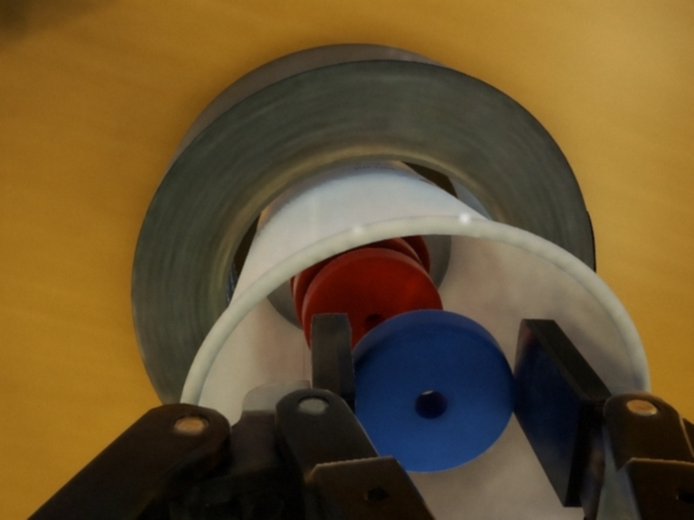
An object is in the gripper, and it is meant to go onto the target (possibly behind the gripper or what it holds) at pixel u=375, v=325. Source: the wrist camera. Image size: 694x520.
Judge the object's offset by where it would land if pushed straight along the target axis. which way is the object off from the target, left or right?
right
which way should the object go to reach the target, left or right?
left
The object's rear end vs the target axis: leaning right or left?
Left
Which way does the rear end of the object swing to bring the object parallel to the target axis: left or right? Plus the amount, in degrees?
4.4° right
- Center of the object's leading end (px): [424, 380]
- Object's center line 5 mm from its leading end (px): [427, 392]
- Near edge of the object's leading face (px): [398, 311]
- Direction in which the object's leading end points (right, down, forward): [-0.05, -0.39, 0.92]
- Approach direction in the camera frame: [-0.12, -0.36, 0.92]
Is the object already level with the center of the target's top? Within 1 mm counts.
No
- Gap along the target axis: 31 mm
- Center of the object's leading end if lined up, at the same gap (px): [397, 388]
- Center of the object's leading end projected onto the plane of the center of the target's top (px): [398, 319]
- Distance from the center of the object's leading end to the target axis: 6 mm
